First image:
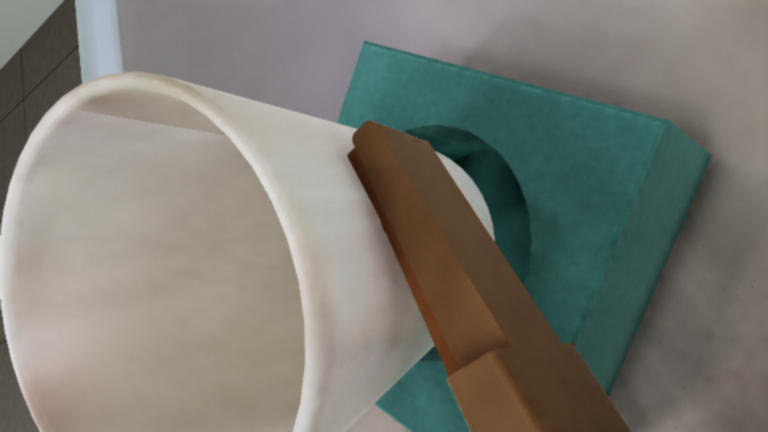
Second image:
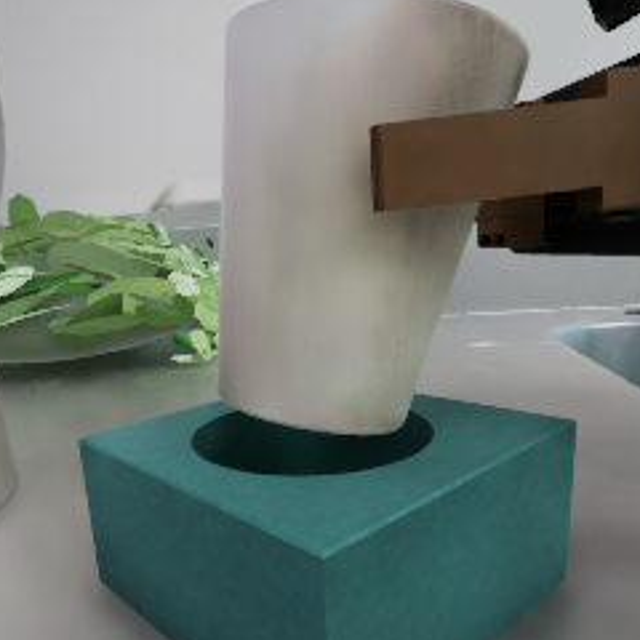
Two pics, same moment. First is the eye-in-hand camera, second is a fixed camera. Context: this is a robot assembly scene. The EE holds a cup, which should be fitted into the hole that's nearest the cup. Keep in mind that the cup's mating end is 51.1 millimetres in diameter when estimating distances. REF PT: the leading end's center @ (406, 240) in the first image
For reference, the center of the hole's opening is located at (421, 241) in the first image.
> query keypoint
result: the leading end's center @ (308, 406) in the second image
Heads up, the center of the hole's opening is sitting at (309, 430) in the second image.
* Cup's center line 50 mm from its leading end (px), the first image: (262, 276)
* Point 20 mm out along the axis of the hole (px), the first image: (368, 235)
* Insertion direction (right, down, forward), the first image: [0.61, 0.09, 0.78]
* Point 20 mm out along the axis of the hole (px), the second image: (305, 347)
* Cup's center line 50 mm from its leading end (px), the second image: (347, 184)
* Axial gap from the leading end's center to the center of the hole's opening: 6 mm
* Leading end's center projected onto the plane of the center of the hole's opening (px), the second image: (309, 430)
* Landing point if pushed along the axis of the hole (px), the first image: (421, 241)
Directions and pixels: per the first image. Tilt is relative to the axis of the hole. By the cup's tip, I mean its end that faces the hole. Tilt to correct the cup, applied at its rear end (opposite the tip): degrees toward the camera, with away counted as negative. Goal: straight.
-8°
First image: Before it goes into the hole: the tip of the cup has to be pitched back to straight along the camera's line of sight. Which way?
Toward the lens
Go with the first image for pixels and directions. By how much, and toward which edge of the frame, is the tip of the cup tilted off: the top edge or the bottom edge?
10° toward the top edge
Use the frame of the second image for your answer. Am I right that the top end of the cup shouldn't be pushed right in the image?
Yes
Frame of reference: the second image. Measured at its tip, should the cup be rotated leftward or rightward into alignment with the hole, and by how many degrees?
Rightward, 13°
